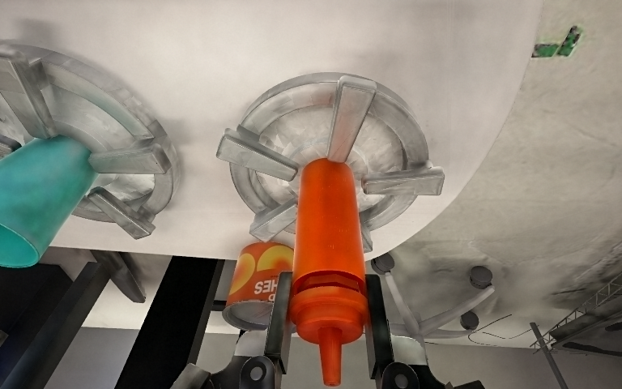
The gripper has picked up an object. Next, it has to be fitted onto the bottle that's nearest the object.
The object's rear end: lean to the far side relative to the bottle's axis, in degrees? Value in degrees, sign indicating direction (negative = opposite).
+1

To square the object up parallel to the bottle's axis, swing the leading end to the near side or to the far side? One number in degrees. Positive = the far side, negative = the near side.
+1

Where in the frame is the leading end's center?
[329, 305]

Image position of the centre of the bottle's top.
[329, 298]

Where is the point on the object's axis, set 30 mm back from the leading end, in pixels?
[329, 383]

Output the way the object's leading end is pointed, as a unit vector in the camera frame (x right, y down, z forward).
[0.04, -0.69, 0.72]

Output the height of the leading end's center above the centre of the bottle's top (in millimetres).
3.1 mm

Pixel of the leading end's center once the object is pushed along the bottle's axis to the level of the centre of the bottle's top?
[329, 298]

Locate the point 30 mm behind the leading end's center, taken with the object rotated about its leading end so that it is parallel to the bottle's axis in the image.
[329, 383]
